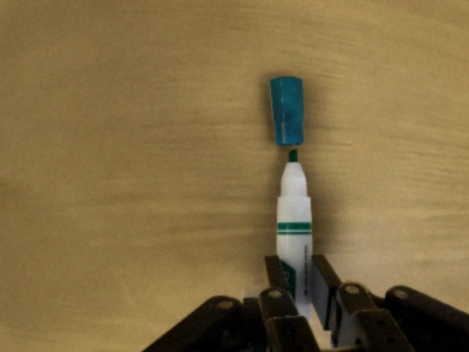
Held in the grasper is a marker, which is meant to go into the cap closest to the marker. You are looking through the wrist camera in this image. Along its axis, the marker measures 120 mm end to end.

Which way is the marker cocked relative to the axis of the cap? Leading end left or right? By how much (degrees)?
right, 1°

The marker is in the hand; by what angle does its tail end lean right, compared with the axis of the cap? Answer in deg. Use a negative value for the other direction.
-1

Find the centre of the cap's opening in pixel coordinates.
(289, 144)

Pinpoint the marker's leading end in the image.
(293, 148)

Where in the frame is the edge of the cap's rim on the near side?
(289, 143)

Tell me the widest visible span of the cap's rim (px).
26 px

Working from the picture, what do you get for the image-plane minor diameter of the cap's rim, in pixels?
2 px

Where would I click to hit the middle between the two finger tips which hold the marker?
(292, 272)

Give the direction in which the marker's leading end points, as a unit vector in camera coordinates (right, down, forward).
[-0.01, -1.00, -0.07]

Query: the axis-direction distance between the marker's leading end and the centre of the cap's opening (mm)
2.2 mm

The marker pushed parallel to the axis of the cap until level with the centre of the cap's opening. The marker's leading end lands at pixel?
(293, 144)

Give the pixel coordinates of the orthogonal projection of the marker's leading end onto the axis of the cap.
(290, 148)
